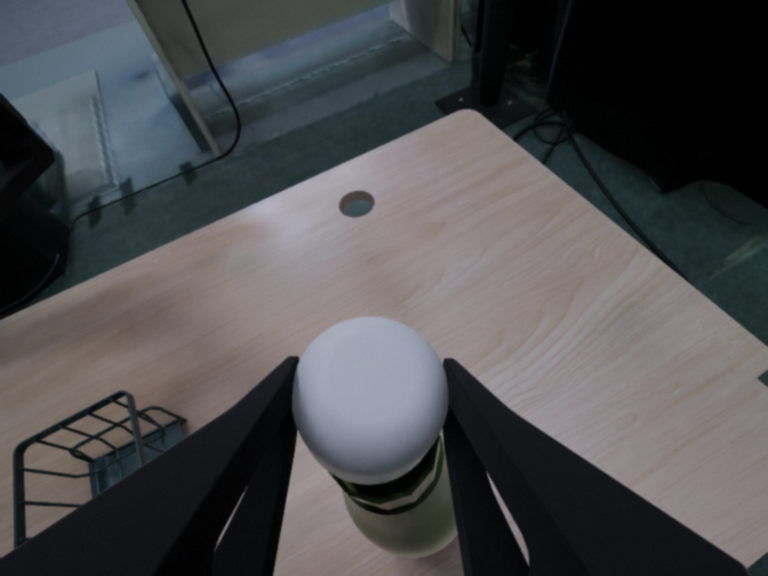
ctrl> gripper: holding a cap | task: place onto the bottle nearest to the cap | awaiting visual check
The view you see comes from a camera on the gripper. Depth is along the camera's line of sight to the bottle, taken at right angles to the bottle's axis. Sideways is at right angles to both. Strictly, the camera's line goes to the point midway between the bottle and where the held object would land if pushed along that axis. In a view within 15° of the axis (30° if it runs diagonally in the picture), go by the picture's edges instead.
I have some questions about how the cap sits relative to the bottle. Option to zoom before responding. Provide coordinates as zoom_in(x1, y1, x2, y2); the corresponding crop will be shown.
zoom_in(250, 280, 510, 540)
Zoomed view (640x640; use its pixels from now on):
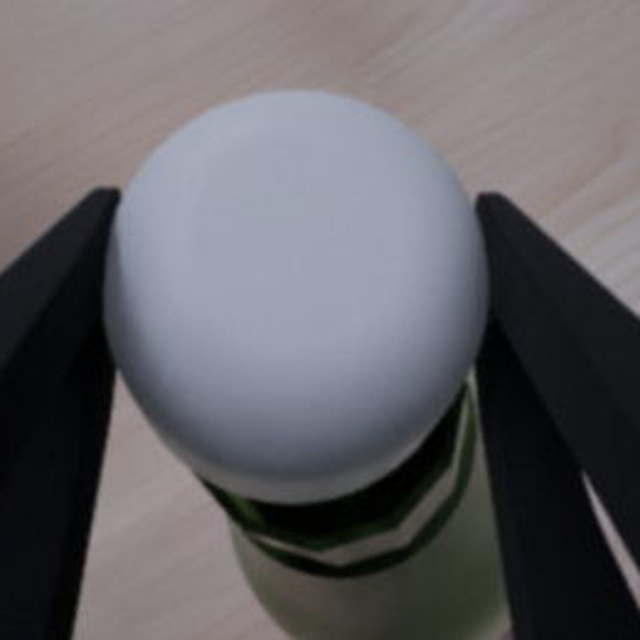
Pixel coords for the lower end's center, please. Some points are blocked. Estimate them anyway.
(294, 317)
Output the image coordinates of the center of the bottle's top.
(319, 386)
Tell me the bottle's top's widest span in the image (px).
305 px
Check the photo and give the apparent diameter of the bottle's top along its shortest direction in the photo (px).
284 px
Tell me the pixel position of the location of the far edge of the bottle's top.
(253, 264)
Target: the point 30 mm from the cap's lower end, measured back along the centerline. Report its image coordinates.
(301, 239)
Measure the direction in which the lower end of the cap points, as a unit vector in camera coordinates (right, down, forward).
[-0.06, 0.52, 0.85]
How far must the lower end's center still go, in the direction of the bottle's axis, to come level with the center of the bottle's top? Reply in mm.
Can't tell exactly from nearly end-on: roughly 0 to 12 mm. A look from the side would help.
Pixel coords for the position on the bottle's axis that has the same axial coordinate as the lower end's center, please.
(313, 377)
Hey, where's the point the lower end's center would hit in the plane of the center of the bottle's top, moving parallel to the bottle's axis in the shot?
(299, 328)
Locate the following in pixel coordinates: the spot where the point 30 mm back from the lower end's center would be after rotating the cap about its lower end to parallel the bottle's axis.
(252, 236)
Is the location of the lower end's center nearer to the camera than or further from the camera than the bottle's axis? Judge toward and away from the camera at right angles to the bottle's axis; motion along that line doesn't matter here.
further
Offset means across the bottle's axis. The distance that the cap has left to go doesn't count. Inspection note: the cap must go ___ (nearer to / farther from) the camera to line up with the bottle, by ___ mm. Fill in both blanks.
Nearer to, 7.8 mm
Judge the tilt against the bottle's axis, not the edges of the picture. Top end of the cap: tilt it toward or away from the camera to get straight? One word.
away
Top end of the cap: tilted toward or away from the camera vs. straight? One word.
toward
